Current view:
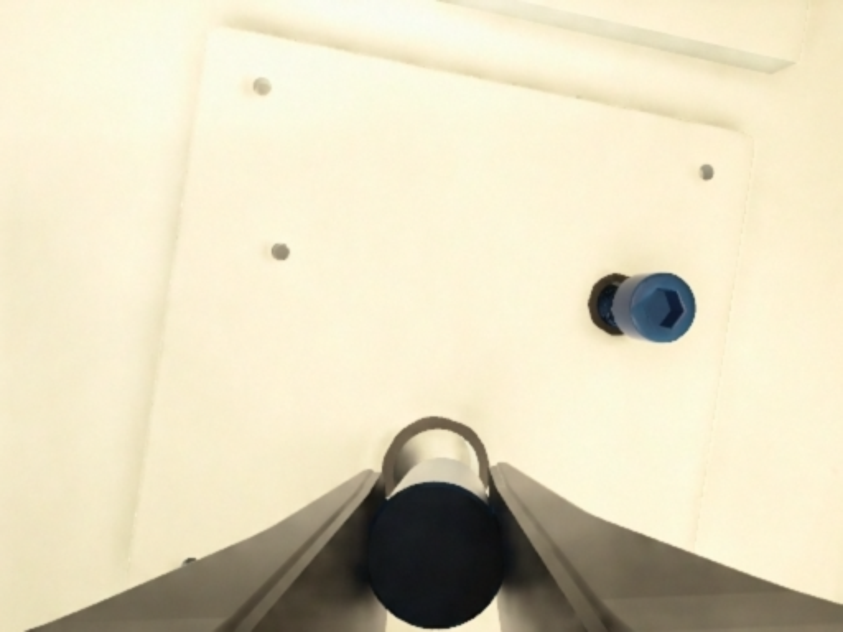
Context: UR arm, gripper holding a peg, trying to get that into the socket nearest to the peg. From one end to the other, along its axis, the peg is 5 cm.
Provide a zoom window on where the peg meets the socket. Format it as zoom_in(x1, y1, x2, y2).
zoom_in(260, 252, 640, 632)
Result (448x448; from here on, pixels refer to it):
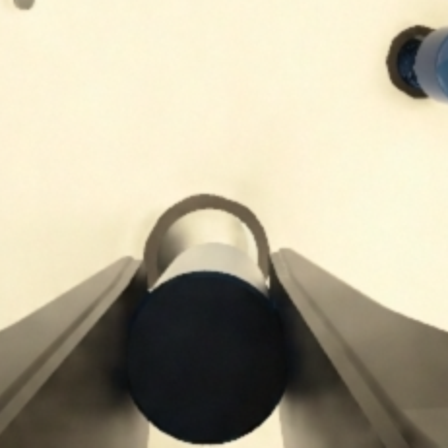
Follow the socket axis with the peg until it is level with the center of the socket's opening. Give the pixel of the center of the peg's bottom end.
[197, 272]
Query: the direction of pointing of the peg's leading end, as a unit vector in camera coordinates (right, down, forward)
[0.04, 0.13, 0.99]
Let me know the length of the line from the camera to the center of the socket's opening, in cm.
15.1 cm
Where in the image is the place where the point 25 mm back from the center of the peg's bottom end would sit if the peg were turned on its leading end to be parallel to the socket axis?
[253, 351]
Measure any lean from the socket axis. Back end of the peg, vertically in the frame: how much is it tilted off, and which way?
9°, up
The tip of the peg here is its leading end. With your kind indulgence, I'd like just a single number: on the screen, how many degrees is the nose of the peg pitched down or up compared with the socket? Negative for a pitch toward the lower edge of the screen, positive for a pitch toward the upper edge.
-9°
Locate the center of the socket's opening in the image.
[208, 260]
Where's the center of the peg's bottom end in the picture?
[213, 296]
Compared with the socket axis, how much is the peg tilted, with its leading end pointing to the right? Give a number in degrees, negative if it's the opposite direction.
12
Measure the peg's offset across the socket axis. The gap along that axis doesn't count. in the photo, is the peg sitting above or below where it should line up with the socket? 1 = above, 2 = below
2
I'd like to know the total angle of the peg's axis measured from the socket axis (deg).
15
